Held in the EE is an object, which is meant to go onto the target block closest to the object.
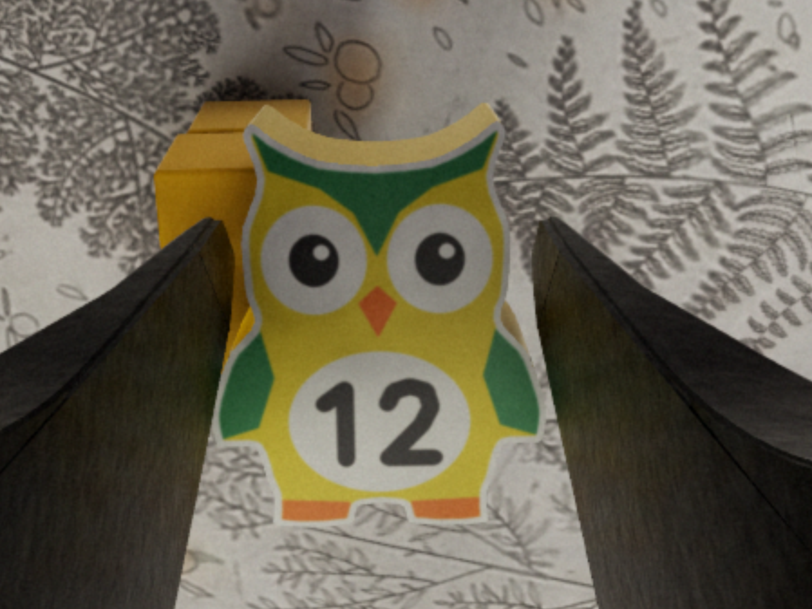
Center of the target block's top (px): x=235, y=294
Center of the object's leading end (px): x=379, y=292
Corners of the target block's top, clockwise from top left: x=150, y=170, x=301, y=165, x=312, y=408, x=173, y=414
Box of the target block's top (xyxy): [150, 165, 312, 414]
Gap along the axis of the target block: 7.1 mm
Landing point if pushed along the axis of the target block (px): x=377, y=275
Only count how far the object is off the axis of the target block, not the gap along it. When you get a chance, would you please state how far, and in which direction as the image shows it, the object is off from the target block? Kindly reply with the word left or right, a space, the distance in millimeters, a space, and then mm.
right 26.5 mm
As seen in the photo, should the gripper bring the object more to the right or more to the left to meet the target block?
It should bring it more to the left.
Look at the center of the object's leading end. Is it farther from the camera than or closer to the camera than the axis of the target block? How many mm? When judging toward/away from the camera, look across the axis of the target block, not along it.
Closer, 5.7 mm
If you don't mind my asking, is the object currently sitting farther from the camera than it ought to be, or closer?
closer
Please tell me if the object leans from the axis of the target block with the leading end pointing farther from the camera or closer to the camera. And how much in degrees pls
Farther, 5 deg
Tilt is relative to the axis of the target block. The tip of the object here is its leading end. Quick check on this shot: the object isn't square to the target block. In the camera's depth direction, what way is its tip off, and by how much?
Away from the camera, 5°
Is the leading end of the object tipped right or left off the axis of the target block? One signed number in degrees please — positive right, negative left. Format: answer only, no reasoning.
+4
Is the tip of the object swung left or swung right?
It's swung right.
